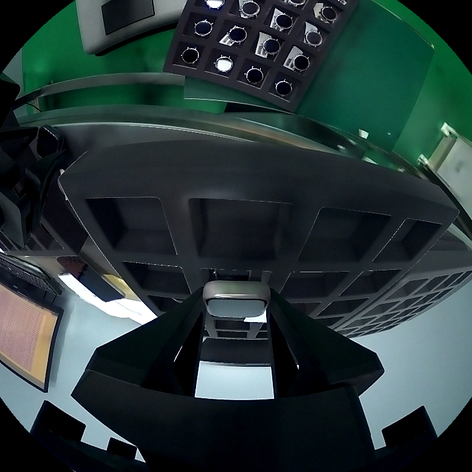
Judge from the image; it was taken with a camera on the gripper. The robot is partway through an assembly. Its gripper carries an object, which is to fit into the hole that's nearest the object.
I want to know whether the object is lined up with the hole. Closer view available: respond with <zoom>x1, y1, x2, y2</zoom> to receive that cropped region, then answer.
<zoom>120, 160, 320, 360</zoom>
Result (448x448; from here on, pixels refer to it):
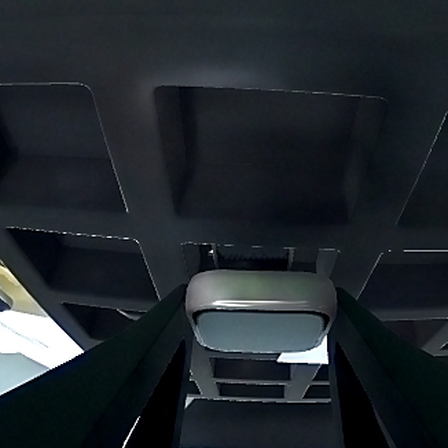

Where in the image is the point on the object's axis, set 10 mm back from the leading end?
(260, 330)

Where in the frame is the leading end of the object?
(261, 296)

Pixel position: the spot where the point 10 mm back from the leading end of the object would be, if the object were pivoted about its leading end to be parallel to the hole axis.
(259, 329)

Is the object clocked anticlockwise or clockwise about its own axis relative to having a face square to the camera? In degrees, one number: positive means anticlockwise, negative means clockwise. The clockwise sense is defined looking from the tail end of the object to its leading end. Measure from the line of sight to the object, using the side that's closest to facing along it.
0

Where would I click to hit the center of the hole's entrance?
(266, 169)

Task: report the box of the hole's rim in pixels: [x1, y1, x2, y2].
[149, 85, 393, 228]

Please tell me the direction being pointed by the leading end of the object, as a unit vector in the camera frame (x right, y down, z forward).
[0.02, -0.79, 0.61]

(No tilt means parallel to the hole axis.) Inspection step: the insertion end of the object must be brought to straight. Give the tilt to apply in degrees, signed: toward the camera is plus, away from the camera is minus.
-3°

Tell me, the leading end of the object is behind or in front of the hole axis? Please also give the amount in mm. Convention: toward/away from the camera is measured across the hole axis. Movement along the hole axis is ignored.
14.8 mm behind

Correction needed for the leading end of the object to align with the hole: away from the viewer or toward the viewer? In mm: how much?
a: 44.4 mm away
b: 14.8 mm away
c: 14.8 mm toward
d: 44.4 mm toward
c

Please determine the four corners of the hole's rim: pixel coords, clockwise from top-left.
(149, 85), (393, 99), (349, 228), (174, 220)

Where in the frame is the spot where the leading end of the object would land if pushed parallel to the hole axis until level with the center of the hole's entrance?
(264, 199)

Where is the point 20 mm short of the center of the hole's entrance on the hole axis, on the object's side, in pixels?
(264, 226)

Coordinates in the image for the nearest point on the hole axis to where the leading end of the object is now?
(263, 271)

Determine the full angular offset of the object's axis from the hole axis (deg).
4
